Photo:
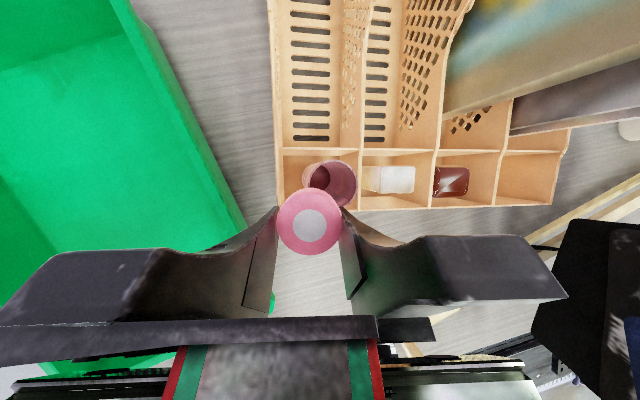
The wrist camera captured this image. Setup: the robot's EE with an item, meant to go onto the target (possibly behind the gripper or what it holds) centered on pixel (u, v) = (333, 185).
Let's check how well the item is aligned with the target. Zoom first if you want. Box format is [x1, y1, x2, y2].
[240, 140, 400, 300]
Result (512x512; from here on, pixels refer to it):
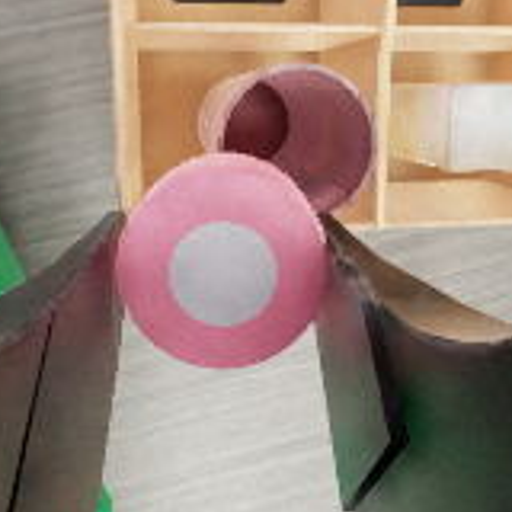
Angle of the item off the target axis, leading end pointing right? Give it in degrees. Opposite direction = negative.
6
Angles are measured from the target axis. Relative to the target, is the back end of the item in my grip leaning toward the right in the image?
No
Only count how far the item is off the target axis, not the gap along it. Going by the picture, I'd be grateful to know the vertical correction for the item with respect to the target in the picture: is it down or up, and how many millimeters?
Up, 23 mm
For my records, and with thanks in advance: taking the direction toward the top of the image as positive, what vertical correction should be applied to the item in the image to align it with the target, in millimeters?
+23 mm
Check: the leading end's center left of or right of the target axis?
Left
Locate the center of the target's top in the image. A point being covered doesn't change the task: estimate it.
(298, 146)
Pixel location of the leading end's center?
(225, 243)
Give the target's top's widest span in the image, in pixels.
166 px
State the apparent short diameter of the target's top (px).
160 px
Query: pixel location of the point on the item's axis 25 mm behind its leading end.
(223, 274)
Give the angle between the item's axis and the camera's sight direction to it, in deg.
14°
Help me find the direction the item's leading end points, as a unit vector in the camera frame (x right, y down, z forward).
[-0.03, -0.16, 0.99]
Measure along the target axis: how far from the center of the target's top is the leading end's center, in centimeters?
Can't tell exactly when looking along the axis: about 0 to 1.2 cm. A side view would settle it.
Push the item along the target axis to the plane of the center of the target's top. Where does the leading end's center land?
(223, 237)
